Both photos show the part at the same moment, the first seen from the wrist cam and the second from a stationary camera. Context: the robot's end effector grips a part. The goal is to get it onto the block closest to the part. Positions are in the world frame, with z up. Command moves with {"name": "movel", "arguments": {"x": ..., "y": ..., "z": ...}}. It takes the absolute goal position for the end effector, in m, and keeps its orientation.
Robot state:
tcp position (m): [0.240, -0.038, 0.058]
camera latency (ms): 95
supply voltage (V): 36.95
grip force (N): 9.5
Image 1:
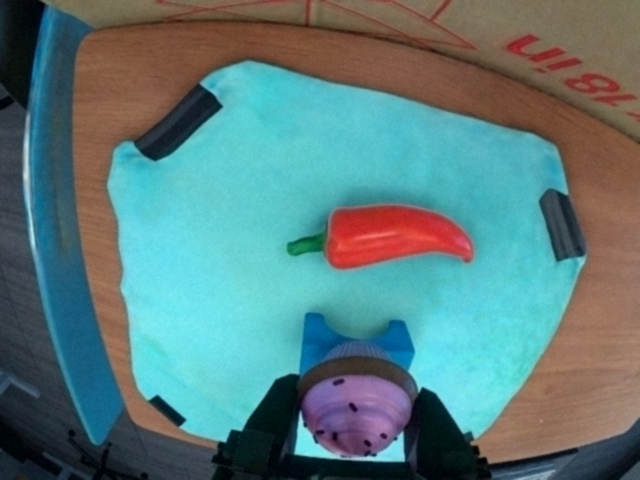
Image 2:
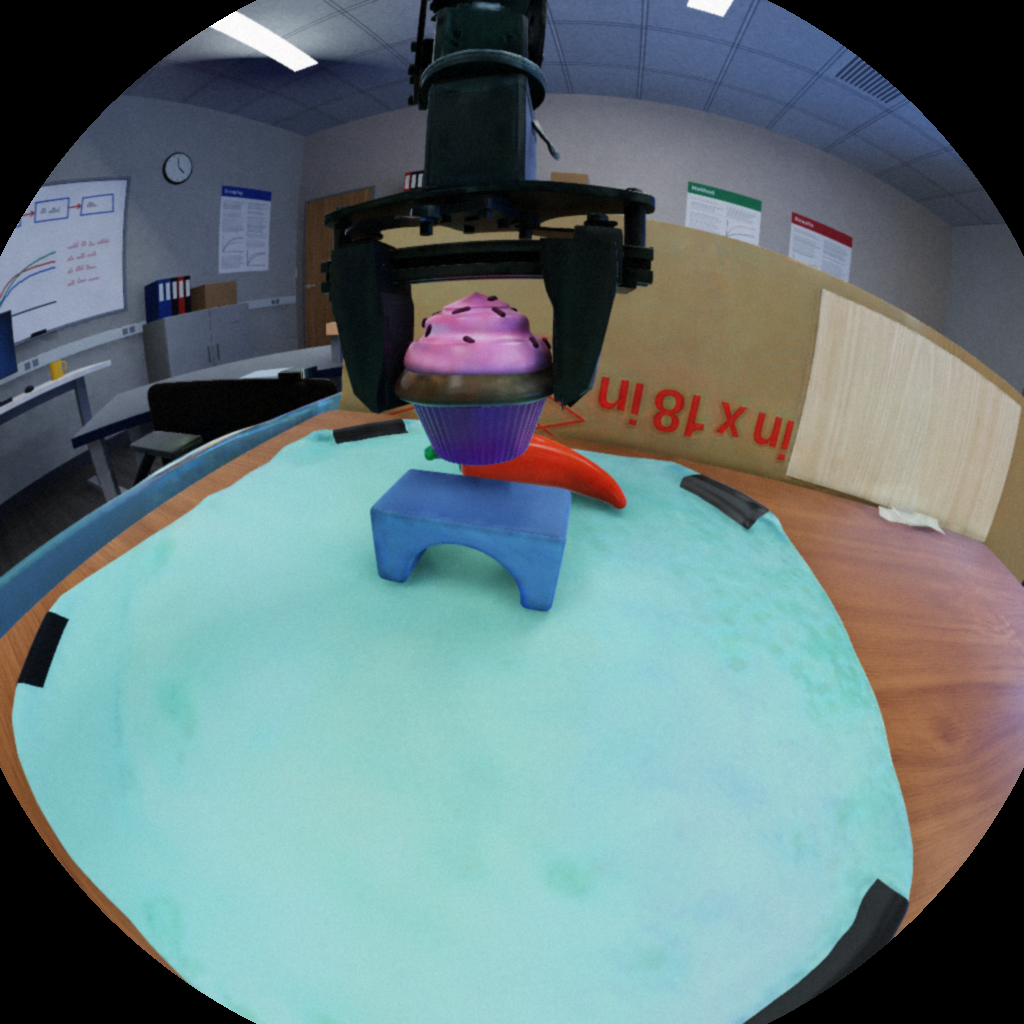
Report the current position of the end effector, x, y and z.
[0.240, -0.038, 0.058]
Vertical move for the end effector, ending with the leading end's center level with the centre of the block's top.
{"name": "movel", "arguments": {"x": 0.240, "y": -0.038, "z": 0.048}}
